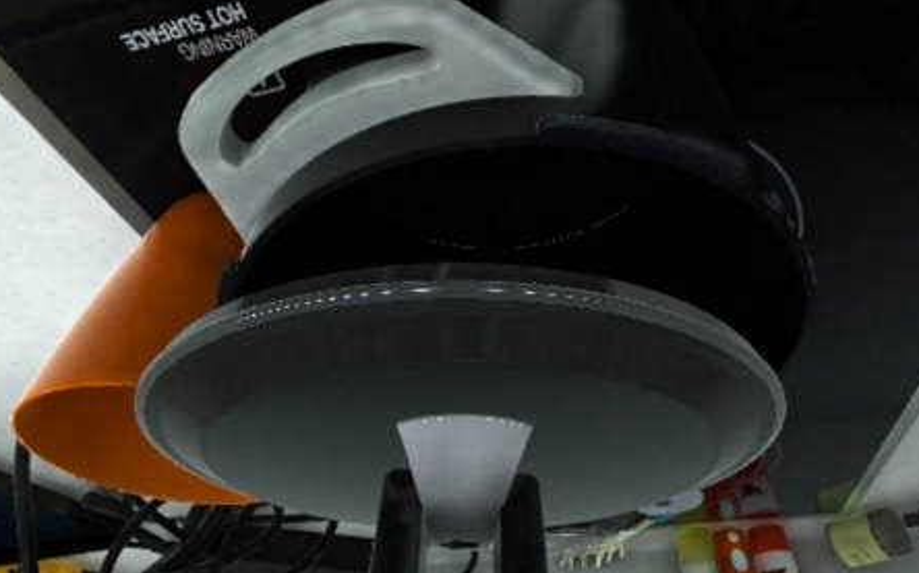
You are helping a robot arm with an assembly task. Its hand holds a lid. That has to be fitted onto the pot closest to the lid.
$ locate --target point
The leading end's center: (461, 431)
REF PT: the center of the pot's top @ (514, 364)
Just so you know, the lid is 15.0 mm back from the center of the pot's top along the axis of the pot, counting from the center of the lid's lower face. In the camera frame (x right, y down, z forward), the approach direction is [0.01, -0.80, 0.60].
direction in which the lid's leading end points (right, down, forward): [0.00, -0.85, 0.53]
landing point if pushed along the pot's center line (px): (462, 365)
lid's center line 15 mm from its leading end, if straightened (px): (460, 508)

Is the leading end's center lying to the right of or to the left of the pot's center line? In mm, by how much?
10.7 mm left

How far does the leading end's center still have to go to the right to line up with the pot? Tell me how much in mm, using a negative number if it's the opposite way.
10.7

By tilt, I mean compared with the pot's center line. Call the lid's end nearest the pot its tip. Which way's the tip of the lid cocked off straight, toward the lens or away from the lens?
Toward

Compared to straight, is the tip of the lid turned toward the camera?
Yes
